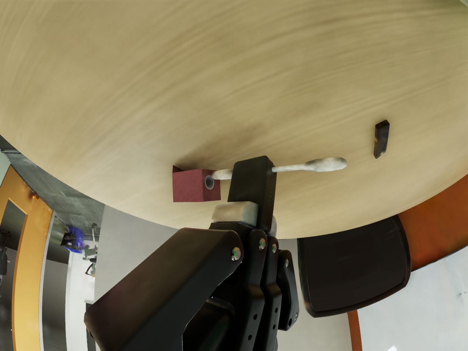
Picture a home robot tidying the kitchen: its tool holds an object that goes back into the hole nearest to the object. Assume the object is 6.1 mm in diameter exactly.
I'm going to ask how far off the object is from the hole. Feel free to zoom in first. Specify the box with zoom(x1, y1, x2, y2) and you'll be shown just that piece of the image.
zoom(170, 150, 270, 250)
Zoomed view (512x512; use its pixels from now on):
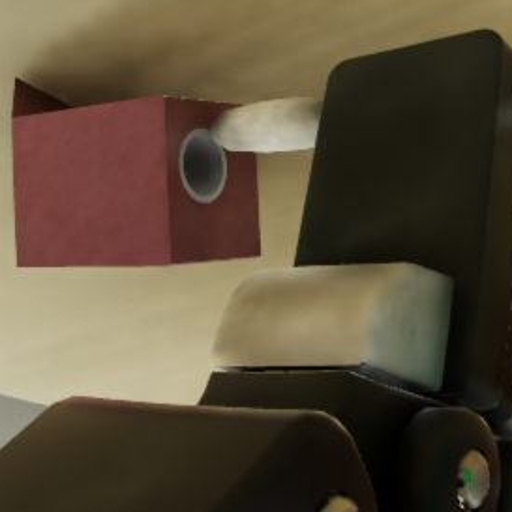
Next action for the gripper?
Swing the object's tail end 6° further from the camera, pivoting on its leading end. Shift the object 0.41 cm toward the bottom of the picture and 0.25 cm nearer to the camera. Then push it straight in.
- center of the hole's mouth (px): (203, 165)
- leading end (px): (216, 131)
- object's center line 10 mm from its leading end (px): (276, 125)
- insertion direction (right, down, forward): [-0.84, 0.09, 0.54]
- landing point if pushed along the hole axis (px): (212, 131)
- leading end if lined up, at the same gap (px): (208, 165)
